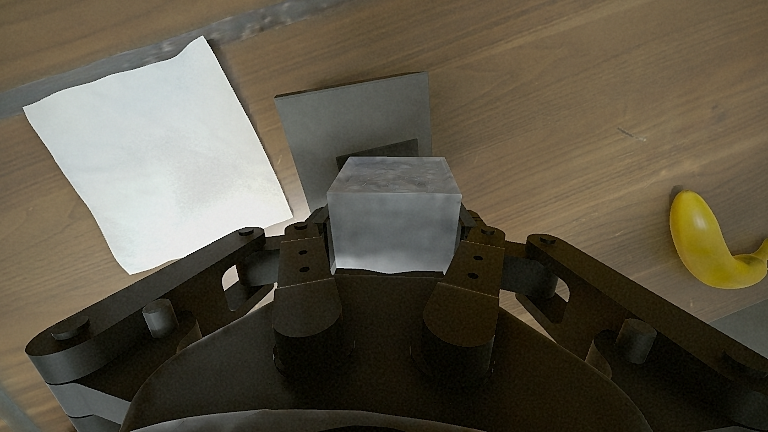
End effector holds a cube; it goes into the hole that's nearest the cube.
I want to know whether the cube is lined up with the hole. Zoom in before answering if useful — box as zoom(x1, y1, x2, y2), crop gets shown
zoom(280, 40, 520, 280)
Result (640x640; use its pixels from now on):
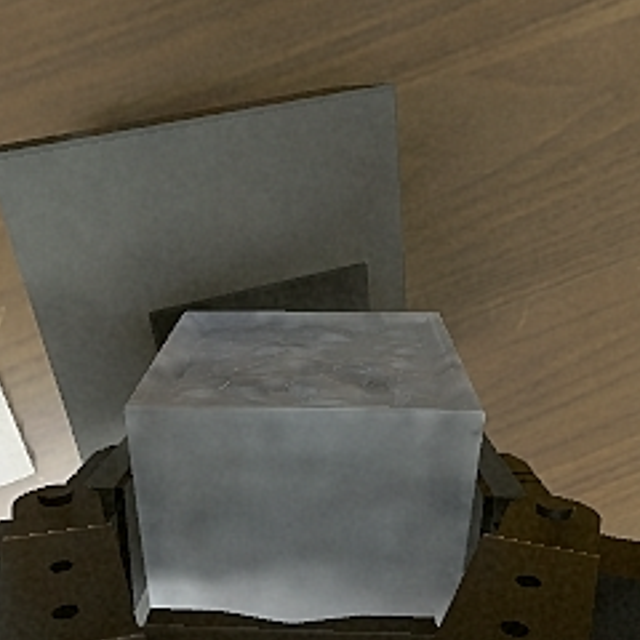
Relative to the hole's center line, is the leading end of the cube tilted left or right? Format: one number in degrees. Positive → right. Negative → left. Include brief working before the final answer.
Leading end at [309, 421]
50 mm back along its center line: [301, 549]
If it were straight, that would be at [412, 534]
The difference has a component of 104.1 px left
At about 5.59 px/mm, that's 104.1 / 5.59 = 18.6 mm
Its back end leans asin(18.6 / 50) = 22° that way, so its leading end points right
Final answer: 22
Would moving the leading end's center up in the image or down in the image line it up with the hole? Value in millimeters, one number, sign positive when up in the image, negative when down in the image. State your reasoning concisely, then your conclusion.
Leading end at [309, 421], hole at [276, 387]
Gap along the axis ≈ 24.7 mm
Pushed straight in, it lands at [276, 384]
Its miss has a component of 2.2 px up in the image
Scale that way ≈ 3.64 px/mm
Offset = 2.2 / 3.64 = 0.6 mm
Final answer: -0.6
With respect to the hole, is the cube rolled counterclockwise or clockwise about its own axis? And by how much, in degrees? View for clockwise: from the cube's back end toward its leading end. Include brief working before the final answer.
Across its leading end, its midline runs from [192, 419] to [428, 423]
Matched to the hole, that would run from [194, 433] to [429, 409]
So it's rolled about 7° clockwise
Final answer: Clockwise, 7°
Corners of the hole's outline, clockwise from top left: [147, 312], [366, 261], [380, 447], [193, 502]
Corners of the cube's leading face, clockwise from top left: [184, 310], [439, 311], [419, 518], [200, 513]
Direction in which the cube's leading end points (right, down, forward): [0.07, -0.49, 0.87]
